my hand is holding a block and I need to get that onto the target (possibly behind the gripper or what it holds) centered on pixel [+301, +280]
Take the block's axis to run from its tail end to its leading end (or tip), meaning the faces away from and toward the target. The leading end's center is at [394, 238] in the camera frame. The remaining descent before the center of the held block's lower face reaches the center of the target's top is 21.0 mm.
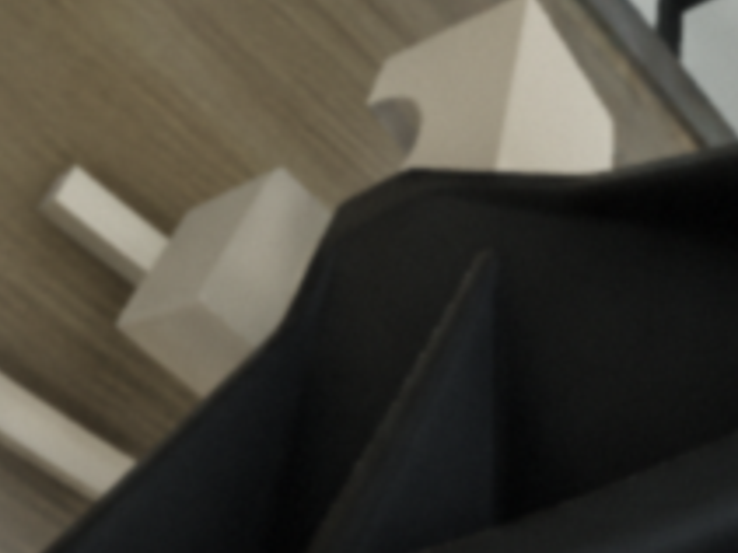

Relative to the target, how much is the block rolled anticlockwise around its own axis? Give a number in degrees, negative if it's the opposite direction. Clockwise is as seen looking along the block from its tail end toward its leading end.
-1
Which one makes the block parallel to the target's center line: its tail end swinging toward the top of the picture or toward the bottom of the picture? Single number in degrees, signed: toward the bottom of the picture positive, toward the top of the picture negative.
1
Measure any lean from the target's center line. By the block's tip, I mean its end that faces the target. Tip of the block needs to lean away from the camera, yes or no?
Yes
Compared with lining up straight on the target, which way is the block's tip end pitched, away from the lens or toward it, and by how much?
Toward the lens, 12°
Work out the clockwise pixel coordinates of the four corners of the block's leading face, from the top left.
[384, 59], [472, 178], [409, 459], [273, 327]
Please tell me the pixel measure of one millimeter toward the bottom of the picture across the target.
6.0
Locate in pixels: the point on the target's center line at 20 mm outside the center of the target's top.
[383, 253]
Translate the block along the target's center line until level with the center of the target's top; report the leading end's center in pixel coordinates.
[308, 268]
